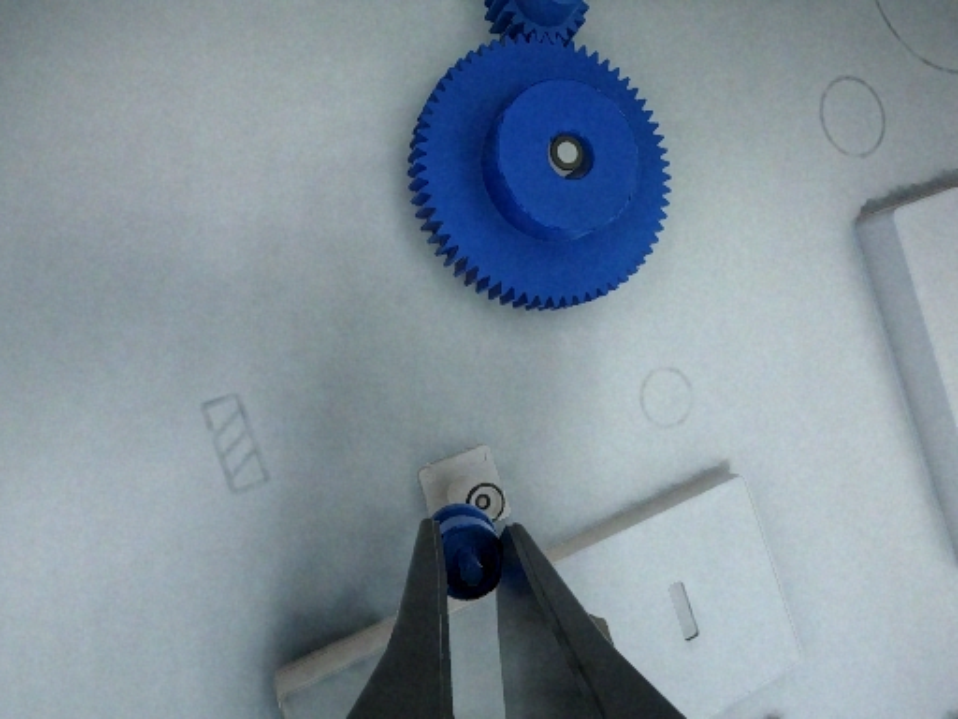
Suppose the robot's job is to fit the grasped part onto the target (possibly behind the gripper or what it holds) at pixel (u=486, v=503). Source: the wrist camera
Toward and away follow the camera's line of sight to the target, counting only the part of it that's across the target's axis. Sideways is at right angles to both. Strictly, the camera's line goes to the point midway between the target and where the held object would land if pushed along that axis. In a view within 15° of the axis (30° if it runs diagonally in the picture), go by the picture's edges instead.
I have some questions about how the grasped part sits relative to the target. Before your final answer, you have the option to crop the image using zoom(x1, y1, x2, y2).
zoom(310, 410, 520, 620)
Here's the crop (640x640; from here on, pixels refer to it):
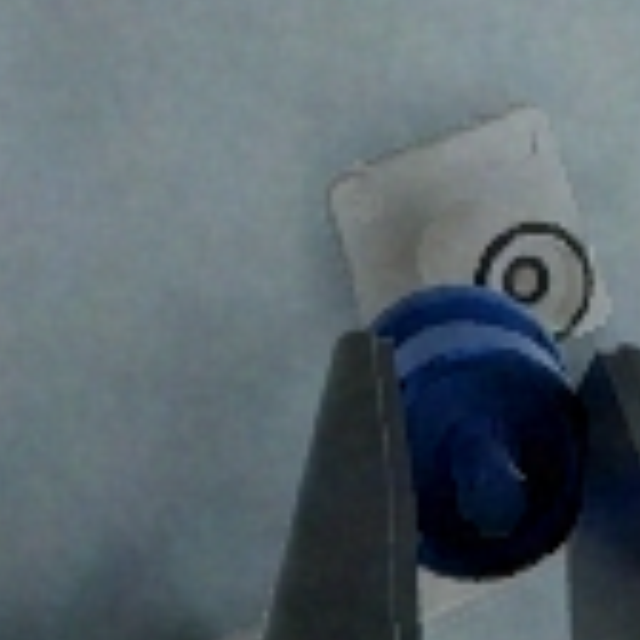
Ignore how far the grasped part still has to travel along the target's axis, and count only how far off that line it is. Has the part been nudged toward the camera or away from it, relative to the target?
Toward it
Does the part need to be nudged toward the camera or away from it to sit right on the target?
Away from it
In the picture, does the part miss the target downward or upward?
It misses downward in the picture.
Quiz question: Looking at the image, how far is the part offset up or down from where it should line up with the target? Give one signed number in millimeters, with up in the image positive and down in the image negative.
-8.8 mm
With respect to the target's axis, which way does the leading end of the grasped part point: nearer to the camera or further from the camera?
further
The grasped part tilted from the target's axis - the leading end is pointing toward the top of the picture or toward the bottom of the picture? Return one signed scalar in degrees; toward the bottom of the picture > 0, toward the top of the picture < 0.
-7.7
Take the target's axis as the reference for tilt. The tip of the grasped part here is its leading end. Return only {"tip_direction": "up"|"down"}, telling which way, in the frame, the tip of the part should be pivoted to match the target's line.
{"tip_direction": "down"}
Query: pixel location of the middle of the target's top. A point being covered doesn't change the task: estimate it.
[536, 285]
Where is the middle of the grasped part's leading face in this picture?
[453, 396]
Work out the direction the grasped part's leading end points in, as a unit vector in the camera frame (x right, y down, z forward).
[-0.13, 0.00, 0.99]
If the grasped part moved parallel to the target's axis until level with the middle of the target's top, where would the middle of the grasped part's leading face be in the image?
[437, 385]
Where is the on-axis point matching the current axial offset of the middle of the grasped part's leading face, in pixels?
[554, 294]
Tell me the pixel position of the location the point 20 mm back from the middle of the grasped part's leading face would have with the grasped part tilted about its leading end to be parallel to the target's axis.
[552, 469]
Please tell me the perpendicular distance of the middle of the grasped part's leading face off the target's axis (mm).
9.2 mm
